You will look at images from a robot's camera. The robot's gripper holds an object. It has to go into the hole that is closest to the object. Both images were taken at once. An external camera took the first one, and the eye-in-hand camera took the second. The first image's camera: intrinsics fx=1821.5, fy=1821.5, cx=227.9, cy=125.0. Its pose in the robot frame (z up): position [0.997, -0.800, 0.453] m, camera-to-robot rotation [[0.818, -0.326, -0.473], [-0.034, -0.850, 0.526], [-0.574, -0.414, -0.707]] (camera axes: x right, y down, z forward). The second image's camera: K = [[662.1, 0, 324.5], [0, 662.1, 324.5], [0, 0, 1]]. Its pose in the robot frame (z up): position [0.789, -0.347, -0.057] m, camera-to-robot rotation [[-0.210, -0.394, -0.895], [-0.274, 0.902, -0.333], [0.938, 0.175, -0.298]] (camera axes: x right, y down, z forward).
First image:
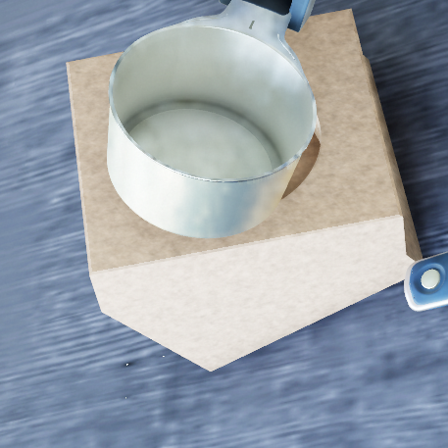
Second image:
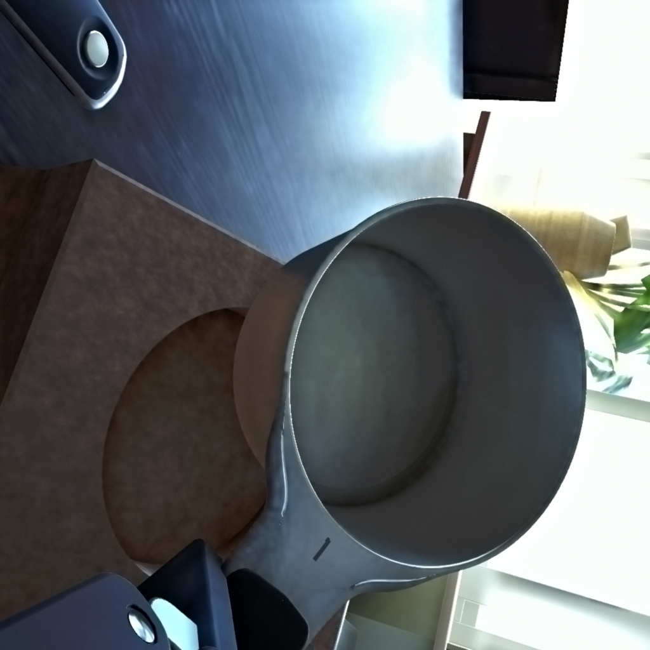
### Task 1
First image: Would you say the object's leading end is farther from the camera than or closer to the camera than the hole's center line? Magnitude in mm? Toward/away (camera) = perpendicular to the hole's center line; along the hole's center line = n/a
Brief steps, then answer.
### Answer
The first image: leading end at [196, 168], hole at [229, 141]
The second image: leading end at [357, 373], hole at [235, 447]
Let g be the gap along the axis, d the offset away from the first image's camera, and s the offset to the right in the first image
s ≈ -16.8 mm
In the first image it looks -8.6 mm out along the axis: 0.62 g + 0.79 d + 0.01 s = -8.6
In the second image it looks -31.4 mm across the axis (down is positive): 1.0 d + 0.09 s = -31.4
Solving: g = 24.5 mm, d = -29.9 mm
=> 29.9 mm closer

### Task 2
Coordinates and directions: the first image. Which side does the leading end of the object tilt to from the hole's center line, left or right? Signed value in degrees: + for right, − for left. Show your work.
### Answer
Leading end at [196, 168]
30 mm back along its center line: [207, 123]
If it were straight, that would be at [186, 125]
The difference has a component of 21.2 px right
At about 2.38 px/mm, that's 21.2 / 2.38 = 8.9 mm
Its tail end leans asin(8.9 / 30) = 17° that way, so its leading end points left
=> -17

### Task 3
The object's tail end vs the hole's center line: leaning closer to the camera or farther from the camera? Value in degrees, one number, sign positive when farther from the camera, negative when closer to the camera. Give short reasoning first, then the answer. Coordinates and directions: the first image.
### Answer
Leading end at [196, 168]
30 mm back along its center line: [207, 123]
If it were straight, that would be at [186, 125]
The difference has a component of 0.3 px farther from the camera
At about 1.85 px/mm, that's 0.3 / 1.85 = 0.2 mm
Its tail end leans asin(0.2 / 30) = 0° that way
=> 0

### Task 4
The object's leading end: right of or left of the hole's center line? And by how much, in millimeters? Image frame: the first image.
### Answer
16.8 mm left

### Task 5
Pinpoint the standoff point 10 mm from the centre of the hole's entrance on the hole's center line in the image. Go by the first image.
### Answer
[226, 127]

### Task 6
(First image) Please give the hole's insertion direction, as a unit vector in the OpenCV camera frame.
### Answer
[0.12, 0.61, 0.78]

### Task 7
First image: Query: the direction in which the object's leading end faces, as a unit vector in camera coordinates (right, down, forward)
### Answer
[-0.17, 0.65, 0.74]

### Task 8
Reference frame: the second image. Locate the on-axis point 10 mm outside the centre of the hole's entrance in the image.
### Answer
[256, 454]

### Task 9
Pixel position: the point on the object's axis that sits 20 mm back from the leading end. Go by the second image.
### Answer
[395, 377]

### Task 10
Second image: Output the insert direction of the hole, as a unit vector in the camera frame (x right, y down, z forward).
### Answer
[-0.69, -0.07, 0.72]

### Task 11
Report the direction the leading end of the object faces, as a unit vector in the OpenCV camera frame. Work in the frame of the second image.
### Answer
[-0.46, 0.01, 0.89]

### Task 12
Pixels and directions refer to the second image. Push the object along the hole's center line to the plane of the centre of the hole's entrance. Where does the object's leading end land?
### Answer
[301, 363]

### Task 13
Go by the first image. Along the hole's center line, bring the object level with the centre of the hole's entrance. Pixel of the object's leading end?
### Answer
[203, 201]

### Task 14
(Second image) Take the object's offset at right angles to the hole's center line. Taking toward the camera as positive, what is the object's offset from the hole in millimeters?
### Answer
-17.5 mm

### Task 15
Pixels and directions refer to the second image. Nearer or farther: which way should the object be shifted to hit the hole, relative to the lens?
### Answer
Nearer
